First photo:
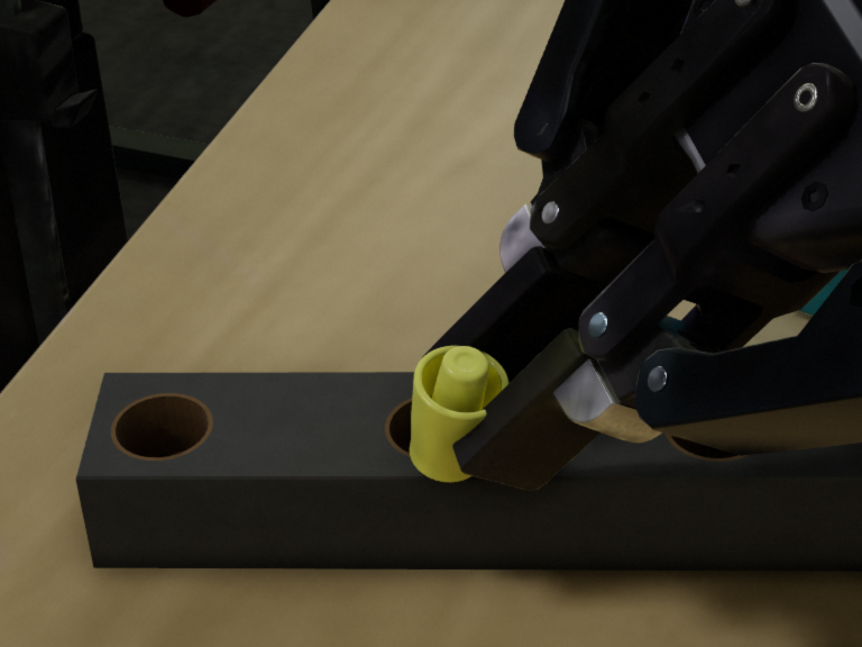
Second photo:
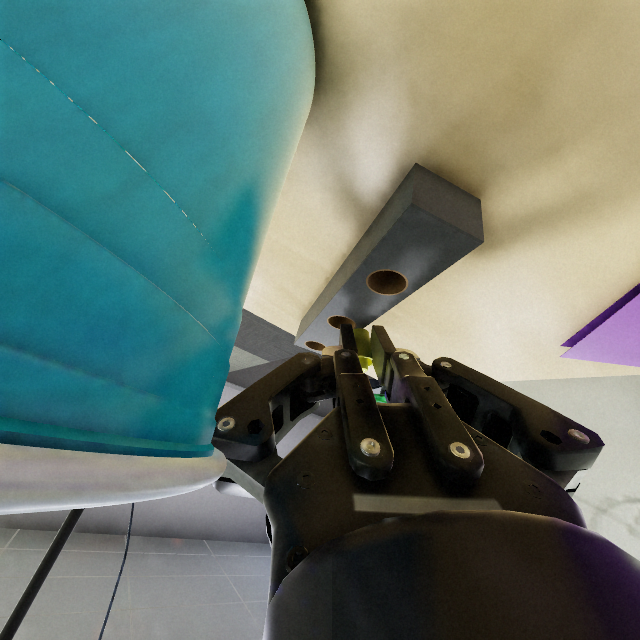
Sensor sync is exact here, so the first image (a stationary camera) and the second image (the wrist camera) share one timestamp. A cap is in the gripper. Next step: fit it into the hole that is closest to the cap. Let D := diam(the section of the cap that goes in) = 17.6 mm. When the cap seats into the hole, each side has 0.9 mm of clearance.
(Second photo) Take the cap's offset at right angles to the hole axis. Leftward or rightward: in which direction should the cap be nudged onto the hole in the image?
Leftward
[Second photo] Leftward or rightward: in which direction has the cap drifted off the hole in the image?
Rightward
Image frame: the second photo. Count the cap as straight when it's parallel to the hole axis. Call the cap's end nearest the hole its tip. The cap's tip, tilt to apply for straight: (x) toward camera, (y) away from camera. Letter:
x
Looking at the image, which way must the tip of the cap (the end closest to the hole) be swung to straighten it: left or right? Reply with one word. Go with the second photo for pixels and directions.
right
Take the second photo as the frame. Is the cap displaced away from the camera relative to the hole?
Yes
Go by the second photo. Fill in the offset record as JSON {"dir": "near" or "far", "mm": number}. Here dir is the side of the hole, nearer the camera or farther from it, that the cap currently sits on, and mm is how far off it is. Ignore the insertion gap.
{"dir": "far", "mm": 2.2}
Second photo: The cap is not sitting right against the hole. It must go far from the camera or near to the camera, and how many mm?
Near to the camera, by 2.2 mm.
